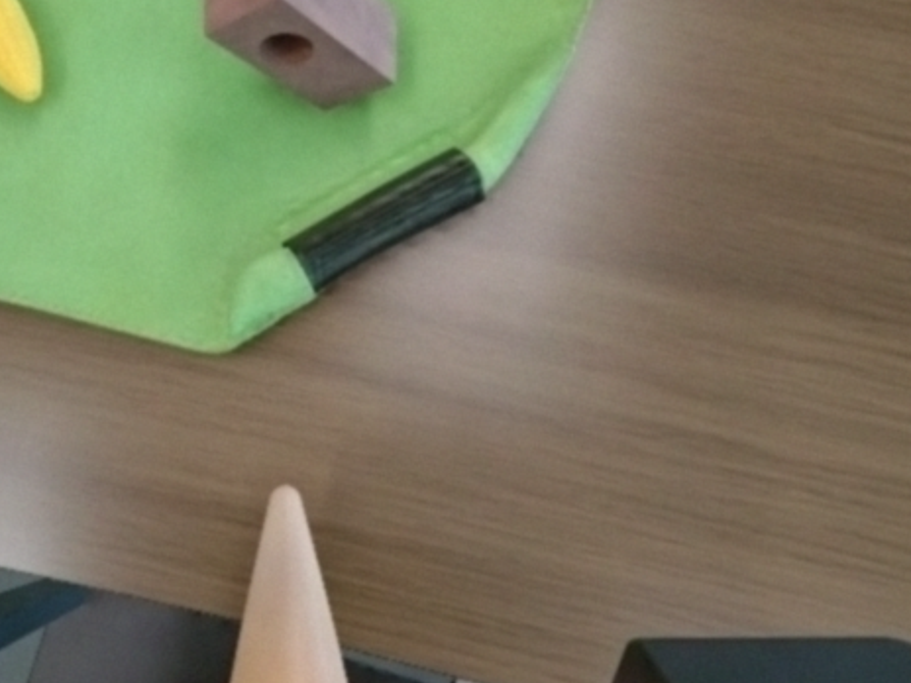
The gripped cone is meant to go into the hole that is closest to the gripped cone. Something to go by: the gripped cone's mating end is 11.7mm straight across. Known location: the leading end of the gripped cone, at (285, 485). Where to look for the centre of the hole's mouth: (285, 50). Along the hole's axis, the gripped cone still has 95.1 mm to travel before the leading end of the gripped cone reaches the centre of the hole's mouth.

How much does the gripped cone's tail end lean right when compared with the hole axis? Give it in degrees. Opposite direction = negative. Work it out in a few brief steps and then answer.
Leading end at (285, 485)
30 mm back along its center line: (286, 635)
If it were straight, that would be at (283, 633)
The difference has a component of 3.2 px right
At about 5.02 px/mm, that's 3.2 / 5.02 = 0.6 mm
Its tail end leans asin(0.6 / 30) = 1° that way, so its leading end points left
=> 1
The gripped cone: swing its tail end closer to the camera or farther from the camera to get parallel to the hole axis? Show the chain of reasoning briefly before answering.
If it were straight, the gripped cone would be seen about 89° from end-on
It's seen about 76° from end-on
Its tail end leans 89 - 76 = 13° closer to the camera, so its leading end points farther from the camera
=> farther
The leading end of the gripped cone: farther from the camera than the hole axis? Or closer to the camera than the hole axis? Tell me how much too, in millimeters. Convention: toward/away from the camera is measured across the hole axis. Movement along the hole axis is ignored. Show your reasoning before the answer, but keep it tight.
Leading end at (285, 485), hole at (285, 50)
Gap along the axis ≈ 95.1 mm
Pushed straight in, it lands at (289, 48)
Its miss has a component of 1.6 px closer to the camera
Scale that way ≈ 2.61 px/mm
Offset = 1.6 / 2.61 = 0.6 mm
=> 0.6 mm closer
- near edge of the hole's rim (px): (285, 33)
